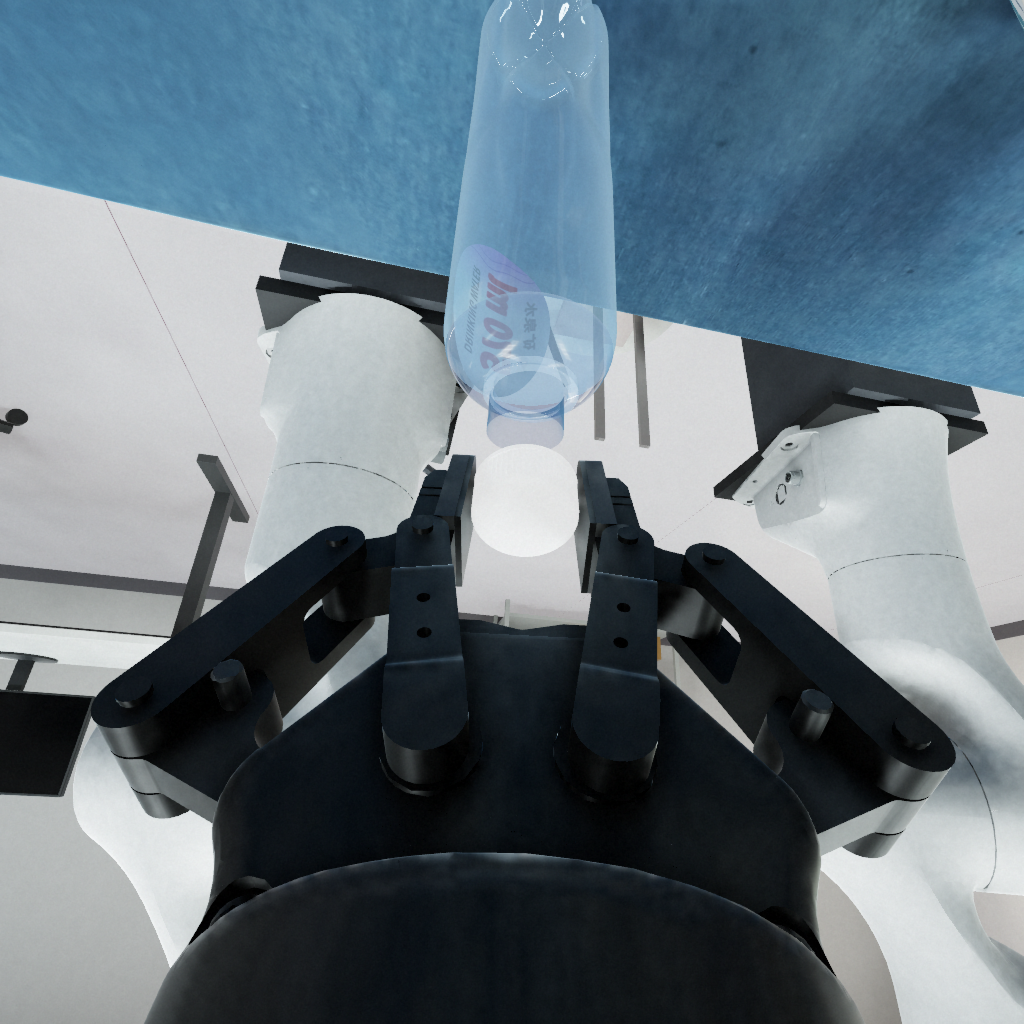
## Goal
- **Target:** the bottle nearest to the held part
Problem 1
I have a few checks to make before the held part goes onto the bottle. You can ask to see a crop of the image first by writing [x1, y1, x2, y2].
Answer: [390, 320, 650, 580]
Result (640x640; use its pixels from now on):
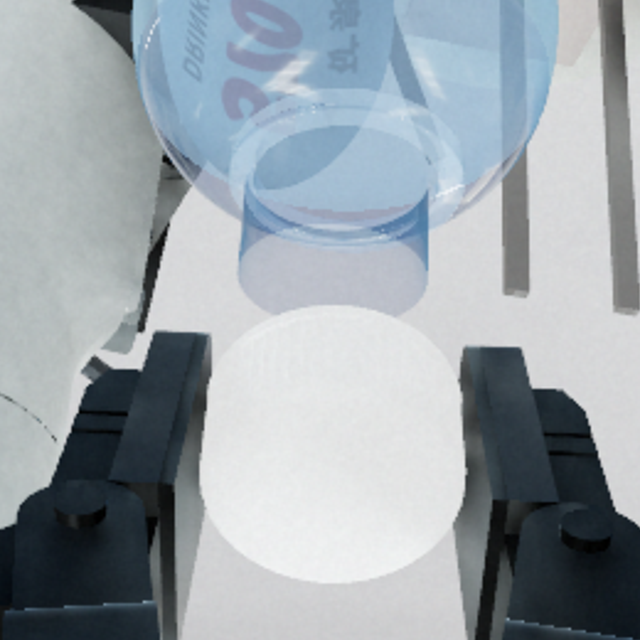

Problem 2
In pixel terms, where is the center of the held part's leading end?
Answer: [333, 414]

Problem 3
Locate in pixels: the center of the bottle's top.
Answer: [346, 187]

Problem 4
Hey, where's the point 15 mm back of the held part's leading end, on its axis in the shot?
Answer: [332, 491]

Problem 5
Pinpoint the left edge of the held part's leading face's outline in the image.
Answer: [205, 409]

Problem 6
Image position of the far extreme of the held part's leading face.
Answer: [330, 511]

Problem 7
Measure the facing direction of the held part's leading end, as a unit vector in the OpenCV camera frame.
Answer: [0.03, -0.63, 0.78]

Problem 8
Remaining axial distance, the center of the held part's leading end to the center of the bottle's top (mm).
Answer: 34.0 mm

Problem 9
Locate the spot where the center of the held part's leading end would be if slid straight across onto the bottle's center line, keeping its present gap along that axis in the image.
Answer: [335, 412]

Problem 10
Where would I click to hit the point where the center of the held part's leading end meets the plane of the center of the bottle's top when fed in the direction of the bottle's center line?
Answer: [344, 189]

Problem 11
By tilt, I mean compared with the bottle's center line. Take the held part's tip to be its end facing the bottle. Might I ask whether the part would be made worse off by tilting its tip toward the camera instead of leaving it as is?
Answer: No

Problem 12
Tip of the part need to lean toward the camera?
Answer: Yes

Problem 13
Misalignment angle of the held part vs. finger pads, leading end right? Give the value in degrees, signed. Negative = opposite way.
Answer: -0.6

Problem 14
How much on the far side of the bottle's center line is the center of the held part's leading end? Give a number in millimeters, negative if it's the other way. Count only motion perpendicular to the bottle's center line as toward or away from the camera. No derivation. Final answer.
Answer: 0.5

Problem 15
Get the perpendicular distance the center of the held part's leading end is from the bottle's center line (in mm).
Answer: 0.5 mm

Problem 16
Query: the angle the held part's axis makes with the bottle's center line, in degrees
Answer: 26.2 degrees
